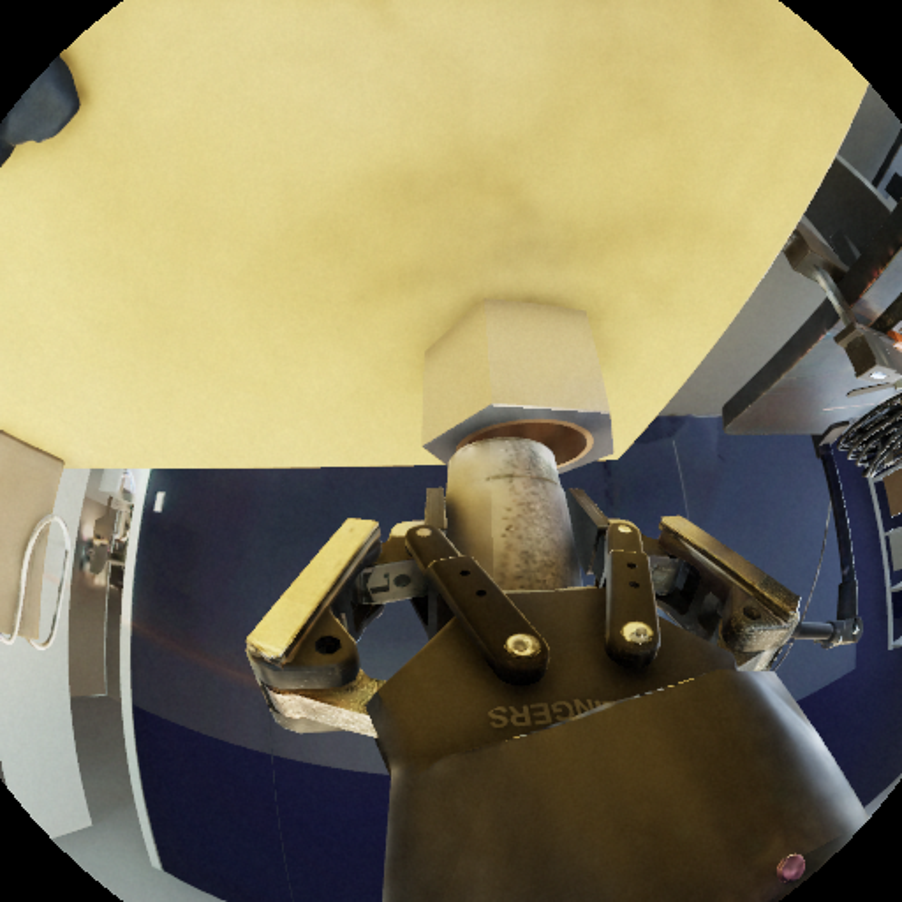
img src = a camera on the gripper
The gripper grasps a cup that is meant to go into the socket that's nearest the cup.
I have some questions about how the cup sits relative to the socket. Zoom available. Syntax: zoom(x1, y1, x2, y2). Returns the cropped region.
zoom(290, 320, 640, 670)
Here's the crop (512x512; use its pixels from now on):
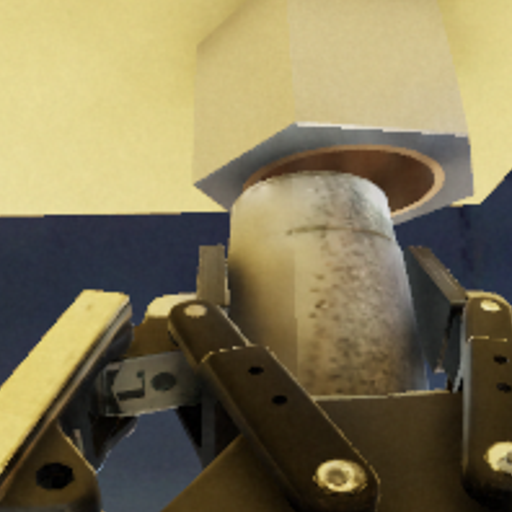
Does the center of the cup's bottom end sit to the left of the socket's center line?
Yes
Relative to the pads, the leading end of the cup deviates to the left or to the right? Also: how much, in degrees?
Left, 1°
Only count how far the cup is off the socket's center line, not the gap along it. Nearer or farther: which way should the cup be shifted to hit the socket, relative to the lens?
Farther
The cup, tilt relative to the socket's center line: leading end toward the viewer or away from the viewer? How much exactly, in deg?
Away, 3°
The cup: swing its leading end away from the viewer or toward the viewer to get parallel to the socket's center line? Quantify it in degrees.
Toward, 3°
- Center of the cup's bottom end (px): (309,204)
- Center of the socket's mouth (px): (343,191)
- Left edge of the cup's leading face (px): (232,210)
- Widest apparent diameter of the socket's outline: 184 px
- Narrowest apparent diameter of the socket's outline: 71 px
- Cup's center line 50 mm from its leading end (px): (317,365)
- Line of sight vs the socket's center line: 68°
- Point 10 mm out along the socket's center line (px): (345,220)
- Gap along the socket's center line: 6.4 mm
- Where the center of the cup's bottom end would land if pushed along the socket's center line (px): (307,185)
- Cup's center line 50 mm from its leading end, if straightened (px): (316,366)
